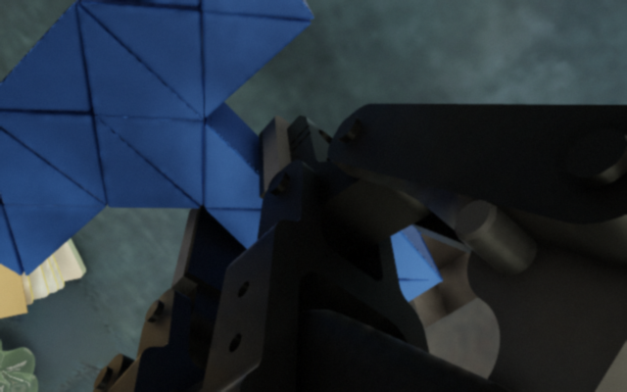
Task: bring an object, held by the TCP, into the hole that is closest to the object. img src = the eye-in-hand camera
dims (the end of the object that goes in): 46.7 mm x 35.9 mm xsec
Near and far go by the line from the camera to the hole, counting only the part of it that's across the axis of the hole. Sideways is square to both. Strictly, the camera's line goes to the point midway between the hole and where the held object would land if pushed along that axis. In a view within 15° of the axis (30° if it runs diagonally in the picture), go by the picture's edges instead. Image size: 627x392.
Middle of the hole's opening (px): (447, 254)
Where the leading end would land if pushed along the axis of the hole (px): (437, 306)

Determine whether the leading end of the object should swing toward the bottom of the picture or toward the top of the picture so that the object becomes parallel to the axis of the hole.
Up
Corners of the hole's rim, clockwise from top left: (393, 241), (468, 189), (518, 272), (423, 329)
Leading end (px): (384, 260)
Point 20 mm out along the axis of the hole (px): (420, 227)
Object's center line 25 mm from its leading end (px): (340, 218)
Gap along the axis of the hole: 34 mm
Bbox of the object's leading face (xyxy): [337, 196, 447, 336]

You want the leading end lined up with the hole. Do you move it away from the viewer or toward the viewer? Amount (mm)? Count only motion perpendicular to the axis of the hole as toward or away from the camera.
15 mm away

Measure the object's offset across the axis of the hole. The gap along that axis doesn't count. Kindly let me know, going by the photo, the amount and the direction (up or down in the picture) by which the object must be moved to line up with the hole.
Up, 17 mm
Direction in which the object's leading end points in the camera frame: [0.64, 0.60, 0.48]
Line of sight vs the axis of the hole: 45.7 deg
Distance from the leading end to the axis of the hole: 23 mm
